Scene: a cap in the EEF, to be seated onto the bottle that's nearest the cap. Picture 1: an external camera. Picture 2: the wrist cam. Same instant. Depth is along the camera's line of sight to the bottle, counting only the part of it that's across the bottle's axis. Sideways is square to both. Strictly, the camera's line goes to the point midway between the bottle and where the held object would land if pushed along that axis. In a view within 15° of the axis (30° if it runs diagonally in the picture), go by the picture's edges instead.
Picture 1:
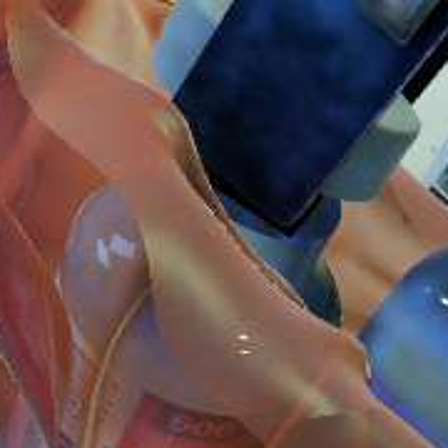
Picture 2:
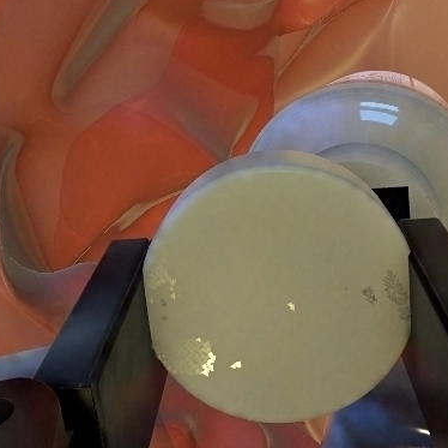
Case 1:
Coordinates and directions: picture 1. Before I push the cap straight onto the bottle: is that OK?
Not yet. Swing the cap's tail end 4° left and 11° to the near side, pivoting on its leading end. Move the cap 3 mm right and 10 mm to the far side. Then slide it straight on.

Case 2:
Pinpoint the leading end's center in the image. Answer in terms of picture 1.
(269, 121)

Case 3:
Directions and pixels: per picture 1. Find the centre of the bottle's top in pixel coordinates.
(261, 178)

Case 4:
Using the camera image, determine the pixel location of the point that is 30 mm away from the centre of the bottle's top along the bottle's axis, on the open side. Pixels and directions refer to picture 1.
(345, 13)

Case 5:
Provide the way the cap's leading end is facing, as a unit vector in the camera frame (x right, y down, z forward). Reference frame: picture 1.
[-0.47, 0.67, 0.58]

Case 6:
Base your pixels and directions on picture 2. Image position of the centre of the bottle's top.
(351, 247)

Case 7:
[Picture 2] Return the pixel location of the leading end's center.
(278, 272)

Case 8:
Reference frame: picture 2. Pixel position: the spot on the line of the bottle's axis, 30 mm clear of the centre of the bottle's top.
(332, 319)

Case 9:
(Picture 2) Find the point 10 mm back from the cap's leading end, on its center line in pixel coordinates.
(278, 298)

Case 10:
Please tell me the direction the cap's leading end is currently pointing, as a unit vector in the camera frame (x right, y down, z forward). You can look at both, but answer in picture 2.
[0.00, -0.23, 0.97]

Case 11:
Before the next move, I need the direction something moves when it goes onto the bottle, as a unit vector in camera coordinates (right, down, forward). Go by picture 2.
[0.21, -0.22, 0.95]

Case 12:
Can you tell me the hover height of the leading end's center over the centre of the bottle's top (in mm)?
15 mm

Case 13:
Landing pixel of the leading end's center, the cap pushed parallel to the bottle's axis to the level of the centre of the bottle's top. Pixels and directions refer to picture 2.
(294, 243)

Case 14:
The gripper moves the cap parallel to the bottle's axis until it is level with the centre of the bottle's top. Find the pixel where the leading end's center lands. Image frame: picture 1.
(232, 198)
